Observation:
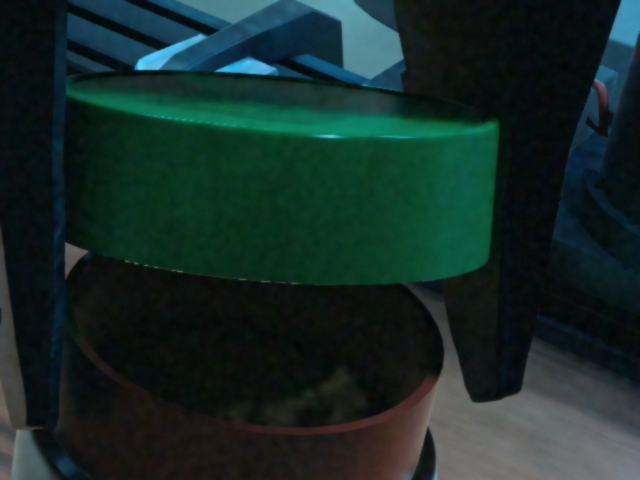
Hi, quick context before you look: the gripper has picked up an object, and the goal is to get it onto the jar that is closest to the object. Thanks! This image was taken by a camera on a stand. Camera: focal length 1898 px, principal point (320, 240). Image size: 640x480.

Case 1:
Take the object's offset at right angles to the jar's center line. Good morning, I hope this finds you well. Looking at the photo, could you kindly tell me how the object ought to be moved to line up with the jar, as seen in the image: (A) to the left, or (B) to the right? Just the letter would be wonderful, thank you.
B
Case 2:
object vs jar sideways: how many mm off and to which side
0.9 mm, left
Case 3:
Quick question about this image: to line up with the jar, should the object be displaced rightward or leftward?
It should be displaced rightward.
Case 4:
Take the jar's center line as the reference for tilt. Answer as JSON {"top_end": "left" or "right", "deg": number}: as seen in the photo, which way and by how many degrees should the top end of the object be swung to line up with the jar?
{"top_end": "right", "deg": 7}
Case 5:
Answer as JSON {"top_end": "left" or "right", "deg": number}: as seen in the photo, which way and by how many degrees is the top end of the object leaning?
{"top_end": "left", "deg": 7}
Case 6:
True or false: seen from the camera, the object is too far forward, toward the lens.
False
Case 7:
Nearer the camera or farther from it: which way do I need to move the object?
Nearer the camera.
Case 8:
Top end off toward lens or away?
away
